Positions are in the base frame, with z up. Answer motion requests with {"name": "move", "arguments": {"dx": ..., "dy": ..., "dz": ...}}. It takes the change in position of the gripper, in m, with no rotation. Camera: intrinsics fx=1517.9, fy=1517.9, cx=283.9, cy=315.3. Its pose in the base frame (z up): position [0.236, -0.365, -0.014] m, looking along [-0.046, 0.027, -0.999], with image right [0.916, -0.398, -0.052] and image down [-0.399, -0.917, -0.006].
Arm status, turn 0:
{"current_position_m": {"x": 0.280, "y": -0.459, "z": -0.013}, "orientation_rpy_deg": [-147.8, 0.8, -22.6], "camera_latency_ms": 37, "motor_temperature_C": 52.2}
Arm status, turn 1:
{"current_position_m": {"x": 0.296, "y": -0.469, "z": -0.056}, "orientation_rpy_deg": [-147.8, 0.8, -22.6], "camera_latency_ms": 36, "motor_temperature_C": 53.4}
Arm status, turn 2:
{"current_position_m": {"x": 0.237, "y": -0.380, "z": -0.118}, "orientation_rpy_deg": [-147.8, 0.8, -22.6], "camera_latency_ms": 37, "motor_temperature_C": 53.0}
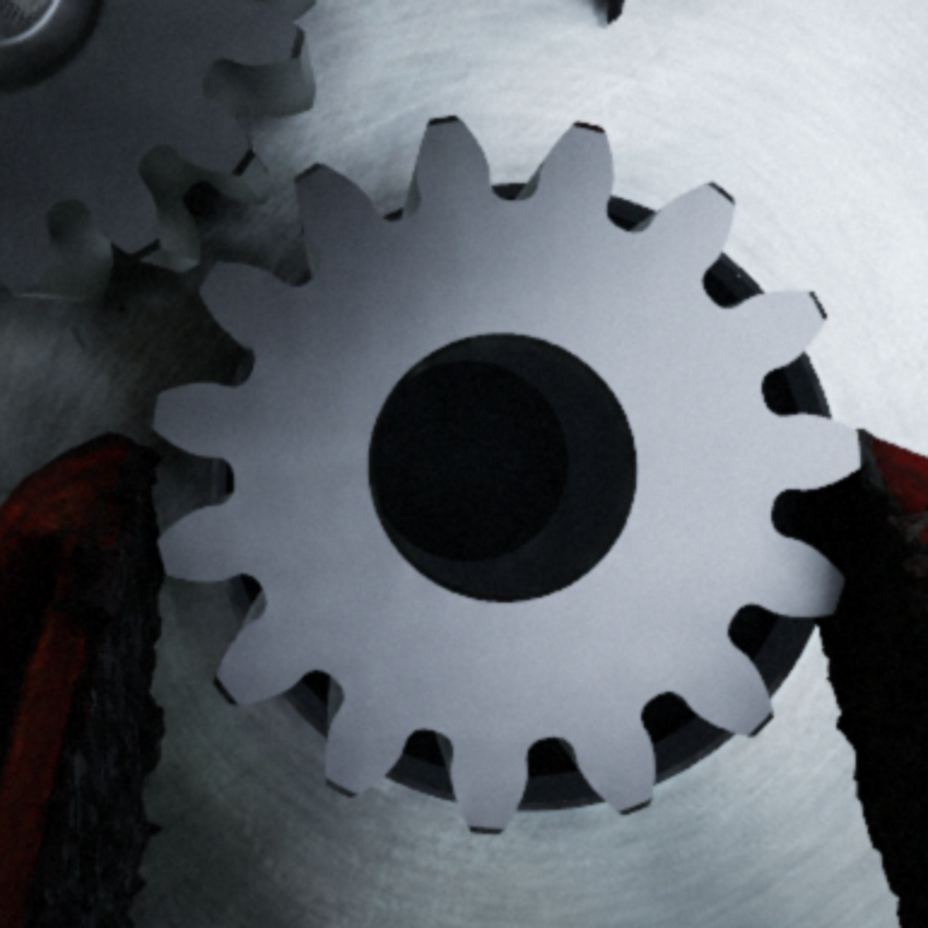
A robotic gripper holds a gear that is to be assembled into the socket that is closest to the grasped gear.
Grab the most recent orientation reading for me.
[-147.8, 0.8, -22.6]
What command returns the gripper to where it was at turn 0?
{"name": "move", "arguments": {"dx": 0.043, "dy": -0.079, "dz": 0.105}}
